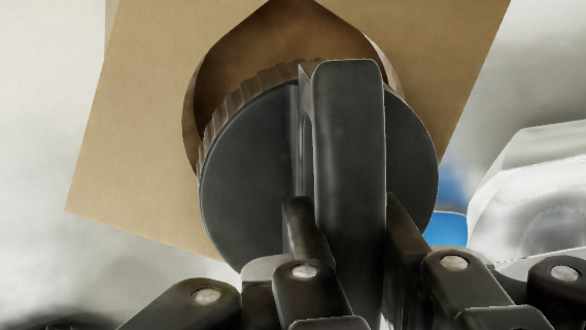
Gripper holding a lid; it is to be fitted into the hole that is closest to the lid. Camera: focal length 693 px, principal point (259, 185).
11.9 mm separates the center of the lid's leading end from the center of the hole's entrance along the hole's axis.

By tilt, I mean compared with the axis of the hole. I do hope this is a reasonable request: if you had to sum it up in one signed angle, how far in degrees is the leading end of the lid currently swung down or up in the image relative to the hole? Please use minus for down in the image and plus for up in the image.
+5°
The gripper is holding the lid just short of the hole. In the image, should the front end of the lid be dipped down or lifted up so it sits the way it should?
down
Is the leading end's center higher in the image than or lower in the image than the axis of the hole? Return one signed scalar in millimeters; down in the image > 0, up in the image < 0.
10.5
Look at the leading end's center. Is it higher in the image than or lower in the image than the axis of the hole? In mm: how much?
10.5 mm lower
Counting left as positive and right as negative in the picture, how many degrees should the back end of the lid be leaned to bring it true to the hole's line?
7°
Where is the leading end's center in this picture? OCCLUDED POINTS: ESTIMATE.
(309, 168)
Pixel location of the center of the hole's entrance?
(293, 125)
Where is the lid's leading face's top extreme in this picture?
(313, 56)
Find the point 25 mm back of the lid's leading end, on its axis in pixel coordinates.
(323, 201)
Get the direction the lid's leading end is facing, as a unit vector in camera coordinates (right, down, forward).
[-0.09, -0.39, 0.92]
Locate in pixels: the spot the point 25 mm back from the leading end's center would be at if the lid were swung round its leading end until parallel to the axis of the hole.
(313, 193)
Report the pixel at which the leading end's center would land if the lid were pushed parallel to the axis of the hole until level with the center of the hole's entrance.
(307, 157)
